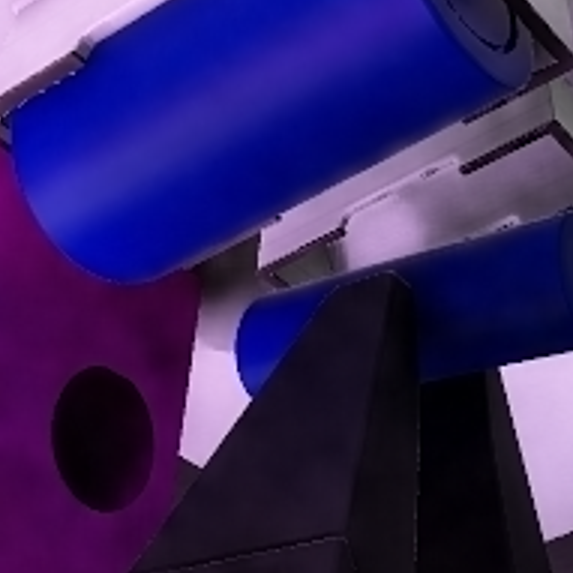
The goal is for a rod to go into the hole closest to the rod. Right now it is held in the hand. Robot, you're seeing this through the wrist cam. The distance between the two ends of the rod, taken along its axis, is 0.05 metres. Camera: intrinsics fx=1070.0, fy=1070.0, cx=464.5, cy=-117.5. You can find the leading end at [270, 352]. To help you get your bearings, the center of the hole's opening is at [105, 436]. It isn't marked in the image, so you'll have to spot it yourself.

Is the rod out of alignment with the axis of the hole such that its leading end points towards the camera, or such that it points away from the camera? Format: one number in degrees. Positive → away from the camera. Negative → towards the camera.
8
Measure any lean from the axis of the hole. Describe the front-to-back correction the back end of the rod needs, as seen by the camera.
Leaning away from the camera
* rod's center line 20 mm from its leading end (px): [387, 324]
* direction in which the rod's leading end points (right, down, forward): [-0.81, 0.37, 0.44]
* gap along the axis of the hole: 30.3 mm
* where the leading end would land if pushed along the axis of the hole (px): [105, 432]
